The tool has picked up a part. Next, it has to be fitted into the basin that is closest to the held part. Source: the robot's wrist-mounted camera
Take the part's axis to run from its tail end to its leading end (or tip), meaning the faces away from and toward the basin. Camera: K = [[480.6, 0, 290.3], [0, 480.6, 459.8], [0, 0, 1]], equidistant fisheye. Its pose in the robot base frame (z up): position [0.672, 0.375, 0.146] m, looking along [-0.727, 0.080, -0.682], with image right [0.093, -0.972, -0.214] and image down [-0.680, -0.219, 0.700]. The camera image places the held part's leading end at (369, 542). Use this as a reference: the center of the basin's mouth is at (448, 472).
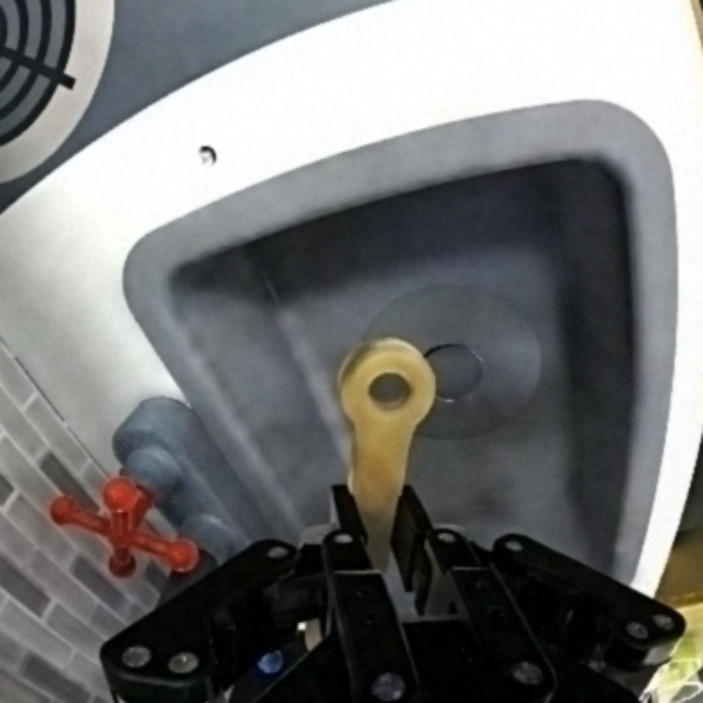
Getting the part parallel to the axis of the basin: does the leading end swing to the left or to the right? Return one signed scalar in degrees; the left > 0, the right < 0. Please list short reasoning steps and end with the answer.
Leading end at (369, 542)
10 mm back along its center line: (373, 559)
If it were straight, that would be at (366, 563)
The difference has a component of 6.9 px to the right
At about 2.66 px/mm, that's 6.9 / 2.66 = 2.6 mm
Its tail end leans asin(2.6 / 10) = 15° that way, so its leading end points to the left
Final answer: -15
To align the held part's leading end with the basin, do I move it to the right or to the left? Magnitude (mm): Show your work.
Leading end at (369, 542), basin at (448, 472)
Gap along the axis ≈ 30.2 mm
Pushed straight in, it lands at (377, 484)
Its miss has a component of 70.7 px to the left
Scale that way ≈ 2.37 px/mm
Offset = 70.7 / 2.37 = 29.8 mm
Final answer: 29.8 mm right
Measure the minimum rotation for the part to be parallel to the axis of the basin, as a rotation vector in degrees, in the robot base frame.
[-12, -16, 0]
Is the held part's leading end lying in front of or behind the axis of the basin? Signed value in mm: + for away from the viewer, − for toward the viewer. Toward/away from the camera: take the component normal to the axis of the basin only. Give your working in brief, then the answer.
Leading end at (369, 542), basin at (448, 472)
Gap along the axis ≈ 30.2 mm
Pushed straight in, it lands at (377, 484)
Its miss has a component of 16.1 px away from the viewer
Scale that way ≈ 1.65 px/mm
Offset = 16.1 / 1.65 = 9.8 mm
Final answer: 9.8
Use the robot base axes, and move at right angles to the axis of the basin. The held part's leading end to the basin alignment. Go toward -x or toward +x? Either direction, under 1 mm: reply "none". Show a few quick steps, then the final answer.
Move to the right ≈ 29.8 mm, along [0.24, -0.97, 0.00]
Move away from the viewer ≈ -9.7 mm, along [-0.97, -0.24, 0.00]
x: 29.8 × 0.24 + -9.7 × -0.97 = 16.6 mm
Final answer: +x
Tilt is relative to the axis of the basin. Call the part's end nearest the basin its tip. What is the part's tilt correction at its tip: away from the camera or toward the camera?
The tip needs 13° toward the camera.
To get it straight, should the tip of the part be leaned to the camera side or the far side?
Lean it 13° to the camera side.
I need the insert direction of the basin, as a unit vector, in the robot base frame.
[0.00, 0.00, -1.00]
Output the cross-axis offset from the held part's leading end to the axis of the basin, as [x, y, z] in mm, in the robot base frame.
[16.6, -26.6, 0.0]
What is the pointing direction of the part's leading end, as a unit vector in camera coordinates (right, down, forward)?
[-0.02, -0.51, 0.86]
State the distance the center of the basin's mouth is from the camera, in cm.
20.0 cm
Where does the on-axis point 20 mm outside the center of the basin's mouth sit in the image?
(449, 510)
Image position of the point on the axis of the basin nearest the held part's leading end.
(449, 531)
